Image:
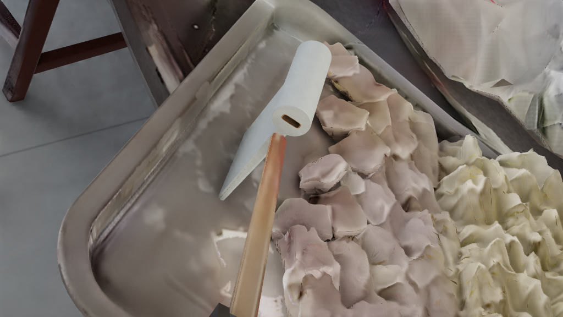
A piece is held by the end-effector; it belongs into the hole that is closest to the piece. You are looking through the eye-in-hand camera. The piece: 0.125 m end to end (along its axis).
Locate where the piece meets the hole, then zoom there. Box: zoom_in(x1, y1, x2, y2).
zoom_in(230, 100, 330, 200)
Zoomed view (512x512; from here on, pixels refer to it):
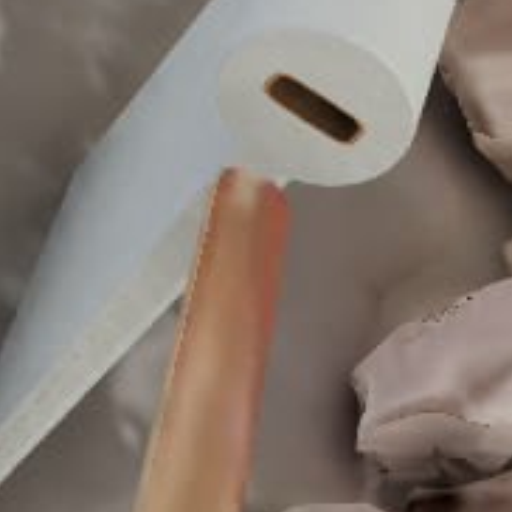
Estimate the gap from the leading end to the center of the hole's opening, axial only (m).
0.0074 m
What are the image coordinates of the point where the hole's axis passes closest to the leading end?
(293,169)
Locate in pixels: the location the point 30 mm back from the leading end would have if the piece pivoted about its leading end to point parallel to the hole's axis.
(159,451)
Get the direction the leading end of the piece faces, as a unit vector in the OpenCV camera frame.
[0.12, -0.61, 0.78]
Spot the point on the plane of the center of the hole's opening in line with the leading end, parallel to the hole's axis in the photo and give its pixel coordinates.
(275,123)
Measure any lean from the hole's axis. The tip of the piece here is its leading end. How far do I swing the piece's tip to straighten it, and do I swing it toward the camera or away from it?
8°, toward the camera
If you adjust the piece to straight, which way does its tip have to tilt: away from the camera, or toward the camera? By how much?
Toward the camera, 8 degrees
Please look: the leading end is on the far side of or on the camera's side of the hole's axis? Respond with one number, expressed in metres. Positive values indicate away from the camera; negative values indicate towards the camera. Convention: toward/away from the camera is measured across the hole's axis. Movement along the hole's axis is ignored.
0.0029
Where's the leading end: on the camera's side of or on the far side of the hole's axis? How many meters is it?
Far side, 0.0029 m
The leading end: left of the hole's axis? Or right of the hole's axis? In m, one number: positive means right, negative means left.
-0.0025
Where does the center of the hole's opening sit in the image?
(313,109)
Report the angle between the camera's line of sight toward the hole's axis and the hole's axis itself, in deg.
43°
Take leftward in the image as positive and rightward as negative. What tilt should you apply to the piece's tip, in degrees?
-5°
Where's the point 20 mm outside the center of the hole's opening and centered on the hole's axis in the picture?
(256,276)
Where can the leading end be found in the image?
(254,183)
